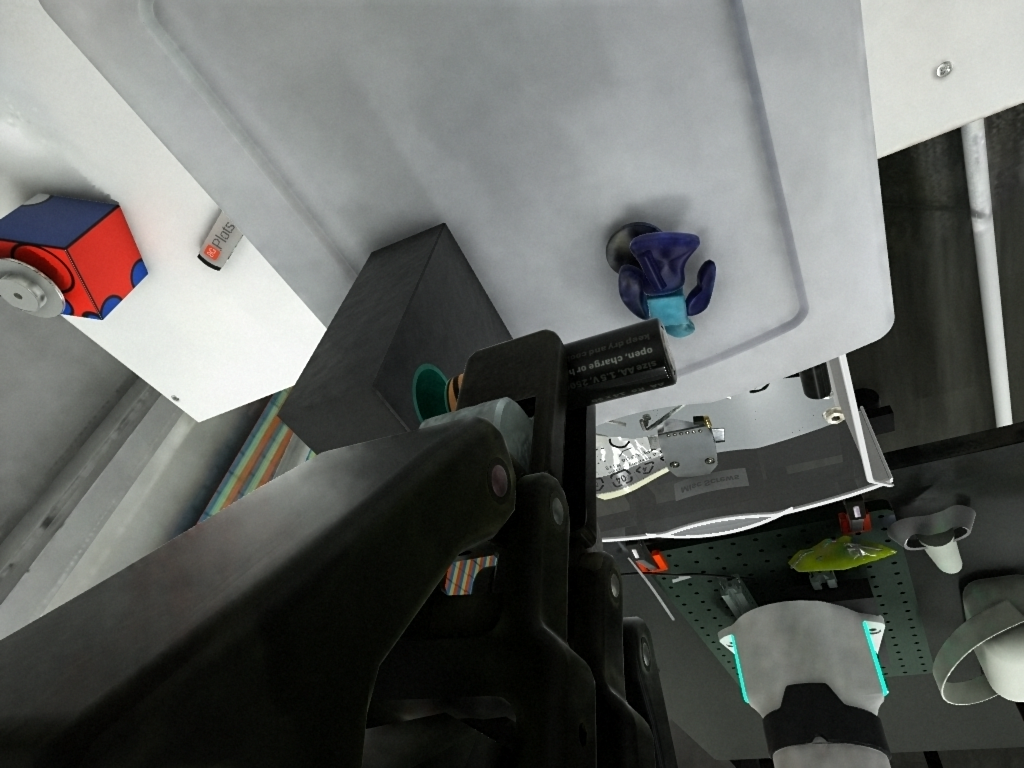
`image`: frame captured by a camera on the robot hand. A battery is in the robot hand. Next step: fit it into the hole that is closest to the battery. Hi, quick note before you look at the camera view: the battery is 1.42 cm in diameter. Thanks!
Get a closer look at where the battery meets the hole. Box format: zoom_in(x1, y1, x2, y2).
zoom_in(330, 220, 690, 580)
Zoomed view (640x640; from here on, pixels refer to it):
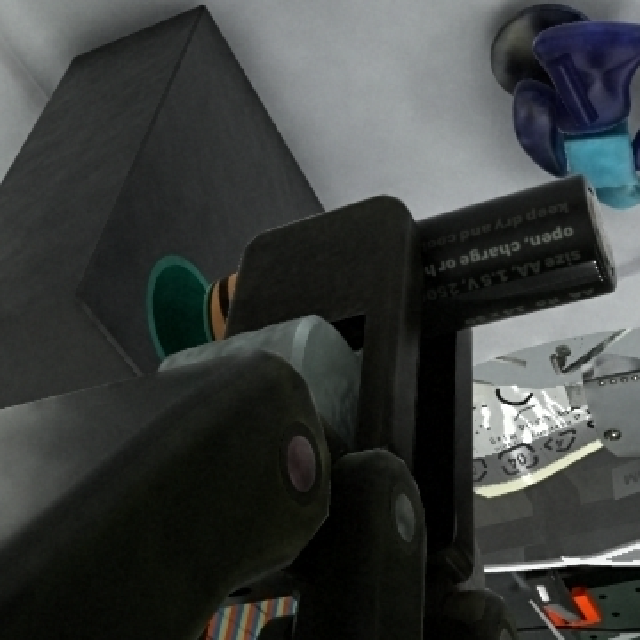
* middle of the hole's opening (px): (188, 324)
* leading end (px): (220, 334)
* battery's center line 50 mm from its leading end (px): (596, 232)
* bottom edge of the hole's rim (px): (203, 383)
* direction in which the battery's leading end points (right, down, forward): [-0.90, 0.25, 0.37]
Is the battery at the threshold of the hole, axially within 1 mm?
no
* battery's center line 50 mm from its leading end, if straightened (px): (597, 235)
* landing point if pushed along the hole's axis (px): (162, 349)
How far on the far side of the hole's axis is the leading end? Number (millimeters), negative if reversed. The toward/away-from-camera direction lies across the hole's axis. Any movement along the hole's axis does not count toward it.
-8.3
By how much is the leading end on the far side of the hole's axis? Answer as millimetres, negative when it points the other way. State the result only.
-8.3
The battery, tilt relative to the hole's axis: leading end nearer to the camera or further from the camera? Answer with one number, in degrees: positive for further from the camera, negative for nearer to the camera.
-1
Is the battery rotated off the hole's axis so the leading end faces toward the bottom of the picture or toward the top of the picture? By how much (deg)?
0°
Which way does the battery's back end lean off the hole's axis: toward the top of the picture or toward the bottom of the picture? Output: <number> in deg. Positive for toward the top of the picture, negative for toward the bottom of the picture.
0
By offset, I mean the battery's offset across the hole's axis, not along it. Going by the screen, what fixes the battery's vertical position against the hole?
Bring it higher
